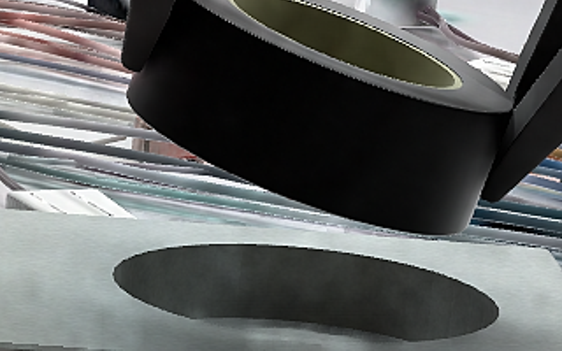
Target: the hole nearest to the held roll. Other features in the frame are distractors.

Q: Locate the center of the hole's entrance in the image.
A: (305, 291)
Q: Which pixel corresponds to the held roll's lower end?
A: (296, 160)
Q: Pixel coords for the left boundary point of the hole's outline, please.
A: (112, 271)
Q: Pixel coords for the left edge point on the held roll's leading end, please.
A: (124, 95)
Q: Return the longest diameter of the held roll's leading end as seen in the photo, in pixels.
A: 366 px
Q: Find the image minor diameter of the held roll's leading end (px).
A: 76 px
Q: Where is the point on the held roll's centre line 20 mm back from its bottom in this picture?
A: (342, 43)
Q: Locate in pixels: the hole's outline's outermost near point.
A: (301, 338)
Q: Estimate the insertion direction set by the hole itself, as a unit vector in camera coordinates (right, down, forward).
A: [-0.09, 0.98, 0.15]
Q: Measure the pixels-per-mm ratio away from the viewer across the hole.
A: 1.5
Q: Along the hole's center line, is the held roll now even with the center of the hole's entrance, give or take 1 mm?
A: No
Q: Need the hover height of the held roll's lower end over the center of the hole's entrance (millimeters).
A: 20.7 mm
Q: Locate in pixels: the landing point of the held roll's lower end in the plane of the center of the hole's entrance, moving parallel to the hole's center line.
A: (283, 288)
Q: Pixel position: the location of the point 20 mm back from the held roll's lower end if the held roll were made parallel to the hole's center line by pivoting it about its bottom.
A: (308, 35)
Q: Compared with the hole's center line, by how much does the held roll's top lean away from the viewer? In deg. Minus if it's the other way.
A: -1
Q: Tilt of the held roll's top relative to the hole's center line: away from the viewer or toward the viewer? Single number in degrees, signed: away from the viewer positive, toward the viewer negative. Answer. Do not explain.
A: -1
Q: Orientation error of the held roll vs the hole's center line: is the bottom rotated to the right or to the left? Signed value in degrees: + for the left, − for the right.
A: 15
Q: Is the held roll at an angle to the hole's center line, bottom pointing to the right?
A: No
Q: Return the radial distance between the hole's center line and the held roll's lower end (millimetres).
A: 3.6 mm
